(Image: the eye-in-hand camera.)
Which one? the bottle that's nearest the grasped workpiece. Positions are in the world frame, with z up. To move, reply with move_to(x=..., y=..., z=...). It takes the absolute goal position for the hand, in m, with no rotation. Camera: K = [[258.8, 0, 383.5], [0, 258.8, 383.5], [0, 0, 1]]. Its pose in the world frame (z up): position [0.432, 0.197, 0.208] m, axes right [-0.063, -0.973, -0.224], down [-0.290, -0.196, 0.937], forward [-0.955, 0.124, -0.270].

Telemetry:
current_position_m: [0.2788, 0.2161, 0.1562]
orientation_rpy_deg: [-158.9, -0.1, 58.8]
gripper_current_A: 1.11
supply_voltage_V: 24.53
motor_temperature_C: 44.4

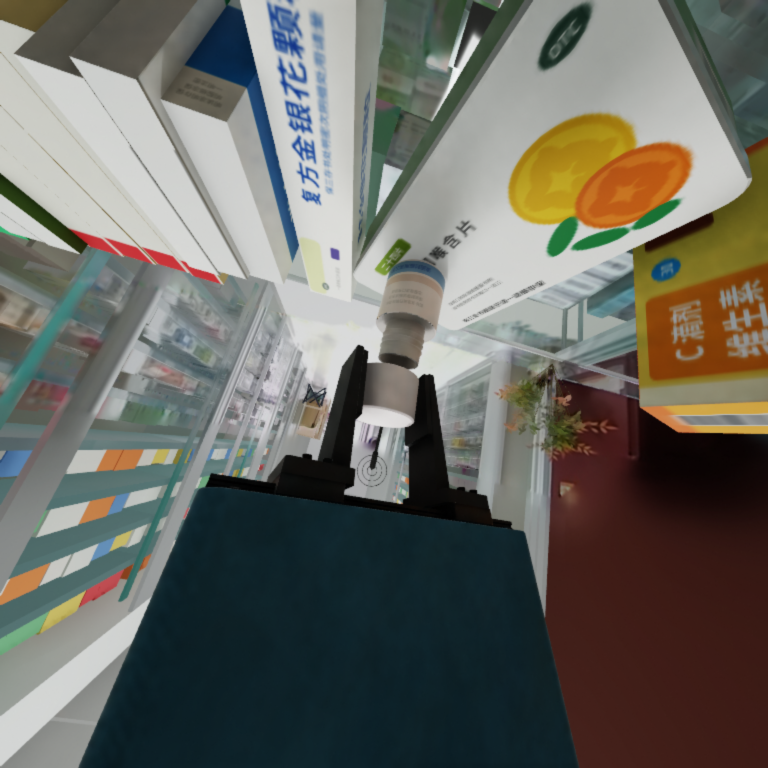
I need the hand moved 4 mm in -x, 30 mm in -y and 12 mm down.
move_to(x=0.2748, y=0.1861, z=0.1442)
